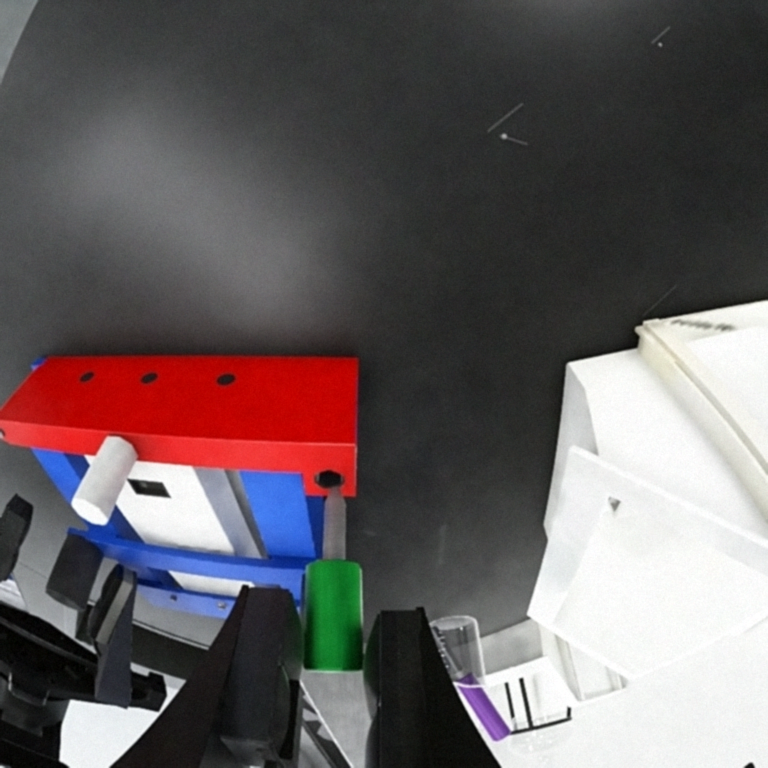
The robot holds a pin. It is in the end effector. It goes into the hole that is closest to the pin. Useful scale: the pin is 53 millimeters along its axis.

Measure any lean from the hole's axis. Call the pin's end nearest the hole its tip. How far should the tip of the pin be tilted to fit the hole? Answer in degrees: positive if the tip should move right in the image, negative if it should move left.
+2°
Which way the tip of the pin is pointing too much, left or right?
It points too much to the left.
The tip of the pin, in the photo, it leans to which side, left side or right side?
left
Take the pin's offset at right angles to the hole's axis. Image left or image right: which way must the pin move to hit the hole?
Image left
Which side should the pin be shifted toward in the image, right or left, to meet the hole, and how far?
Left, 2.1 mm
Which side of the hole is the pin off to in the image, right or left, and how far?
Right, 2.1 mm
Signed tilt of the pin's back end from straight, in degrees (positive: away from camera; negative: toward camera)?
+9°
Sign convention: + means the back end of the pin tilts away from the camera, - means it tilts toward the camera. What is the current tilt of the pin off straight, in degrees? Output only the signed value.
+9
